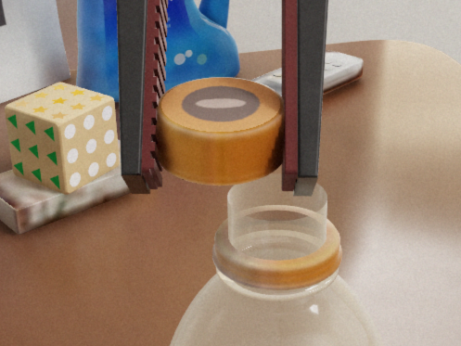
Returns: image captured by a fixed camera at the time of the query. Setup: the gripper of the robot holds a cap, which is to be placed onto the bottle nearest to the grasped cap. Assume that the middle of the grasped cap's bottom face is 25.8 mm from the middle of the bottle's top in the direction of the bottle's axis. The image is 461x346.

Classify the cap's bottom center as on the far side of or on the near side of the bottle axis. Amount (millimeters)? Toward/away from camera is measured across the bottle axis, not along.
Near side, 2.8 mm
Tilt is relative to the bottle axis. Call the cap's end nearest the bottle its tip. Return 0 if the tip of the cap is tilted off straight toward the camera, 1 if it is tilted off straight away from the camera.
1
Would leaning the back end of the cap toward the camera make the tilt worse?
Yes
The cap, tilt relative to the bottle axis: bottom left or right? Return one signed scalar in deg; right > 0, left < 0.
-1
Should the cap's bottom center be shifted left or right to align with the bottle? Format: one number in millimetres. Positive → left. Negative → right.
-14.2
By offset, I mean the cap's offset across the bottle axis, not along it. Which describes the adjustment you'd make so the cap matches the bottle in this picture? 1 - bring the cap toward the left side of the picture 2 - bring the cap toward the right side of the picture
2
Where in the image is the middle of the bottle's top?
(277, 234)
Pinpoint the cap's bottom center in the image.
(221, 151)
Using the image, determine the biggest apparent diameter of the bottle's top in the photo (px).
125 px
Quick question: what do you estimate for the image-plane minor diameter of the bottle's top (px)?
63 px
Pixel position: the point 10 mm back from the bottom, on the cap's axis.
(220, 116)
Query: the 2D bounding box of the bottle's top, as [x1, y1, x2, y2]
[215, 204, 340, 267]
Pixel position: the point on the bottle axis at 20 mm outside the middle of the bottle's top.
(277, 166)
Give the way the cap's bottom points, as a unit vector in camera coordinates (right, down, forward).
[0.01, 0.86, 0.51]
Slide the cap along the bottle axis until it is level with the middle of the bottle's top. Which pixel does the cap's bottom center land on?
(223, 240)
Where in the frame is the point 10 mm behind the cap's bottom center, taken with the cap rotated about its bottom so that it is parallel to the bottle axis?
(220, 115)
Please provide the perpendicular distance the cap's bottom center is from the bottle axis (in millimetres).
14.5 mm
